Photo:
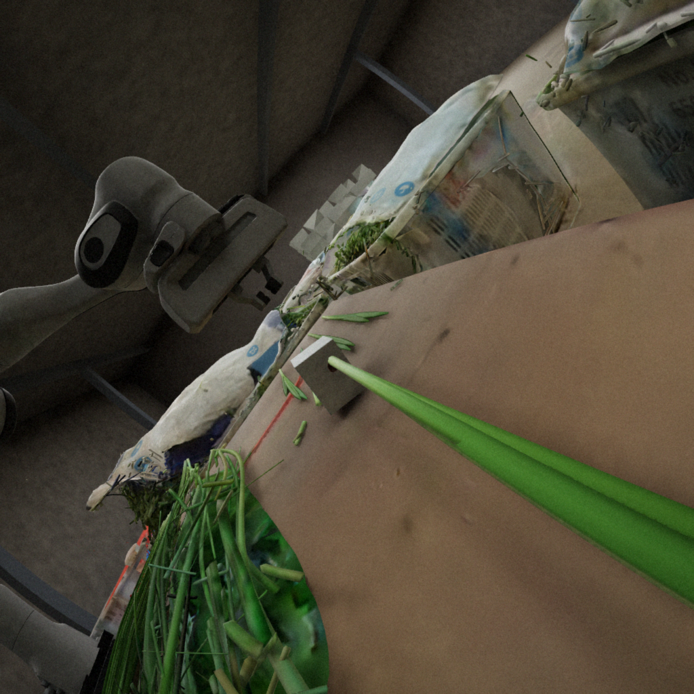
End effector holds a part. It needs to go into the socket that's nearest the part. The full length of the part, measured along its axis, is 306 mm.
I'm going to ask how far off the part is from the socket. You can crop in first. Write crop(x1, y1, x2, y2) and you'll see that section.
crop(280, 310, 380, 410)
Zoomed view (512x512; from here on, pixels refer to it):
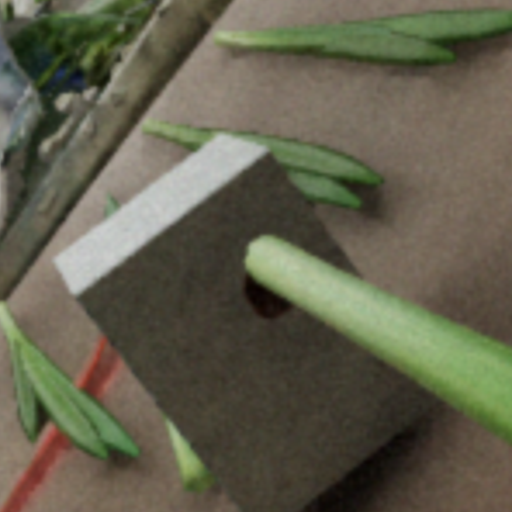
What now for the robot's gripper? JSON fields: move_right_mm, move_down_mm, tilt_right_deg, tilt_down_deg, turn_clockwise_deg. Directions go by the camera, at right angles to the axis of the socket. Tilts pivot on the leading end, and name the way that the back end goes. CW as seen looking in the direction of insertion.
{"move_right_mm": 3.5, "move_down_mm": 4.5, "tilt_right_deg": -1, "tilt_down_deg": 0, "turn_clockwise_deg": 0}
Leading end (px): (263, 257)
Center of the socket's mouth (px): (272, 284)
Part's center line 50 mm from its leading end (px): (403, 337)
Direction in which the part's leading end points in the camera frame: [-0.24, -0.08, 0.97]
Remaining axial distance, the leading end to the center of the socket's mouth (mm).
Unclear when looking along the axis: about 0 to 20 mm. A side view would settle it.
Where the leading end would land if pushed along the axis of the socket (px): (240, 243)
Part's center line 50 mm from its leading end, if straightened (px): (390, 337)
